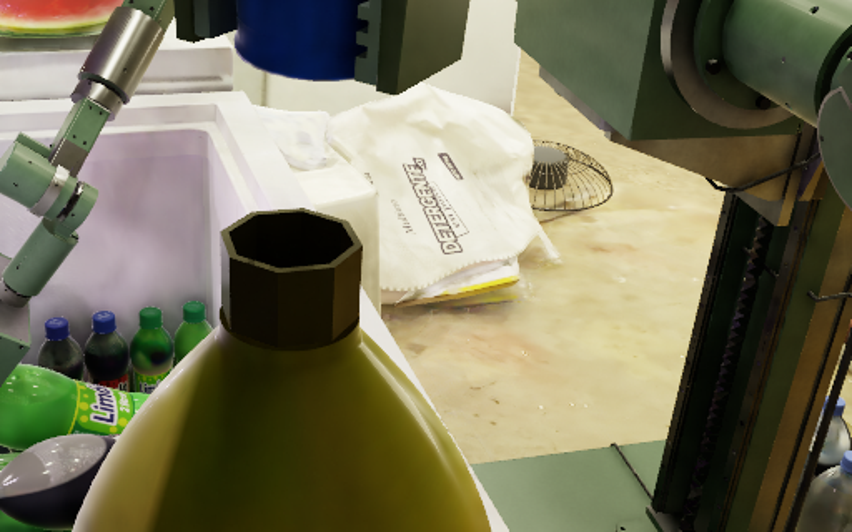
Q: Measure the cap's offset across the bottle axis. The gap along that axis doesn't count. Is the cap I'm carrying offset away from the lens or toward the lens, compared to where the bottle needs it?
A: It's offset away from the lens.
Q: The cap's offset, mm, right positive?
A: 5.2 mm
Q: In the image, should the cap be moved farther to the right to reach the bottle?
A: No
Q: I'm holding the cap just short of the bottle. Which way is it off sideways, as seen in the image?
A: Right.
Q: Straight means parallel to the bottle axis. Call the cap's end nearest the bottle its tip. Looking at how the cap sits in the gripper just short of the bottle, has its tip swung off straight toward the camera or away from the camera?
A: Its tip has swung 6° away from the camera.
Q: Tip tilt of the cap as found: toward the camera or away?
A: As found, the tip is tilted 6° away from the camera.
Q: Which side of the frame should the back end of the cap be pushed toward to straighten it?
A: Right
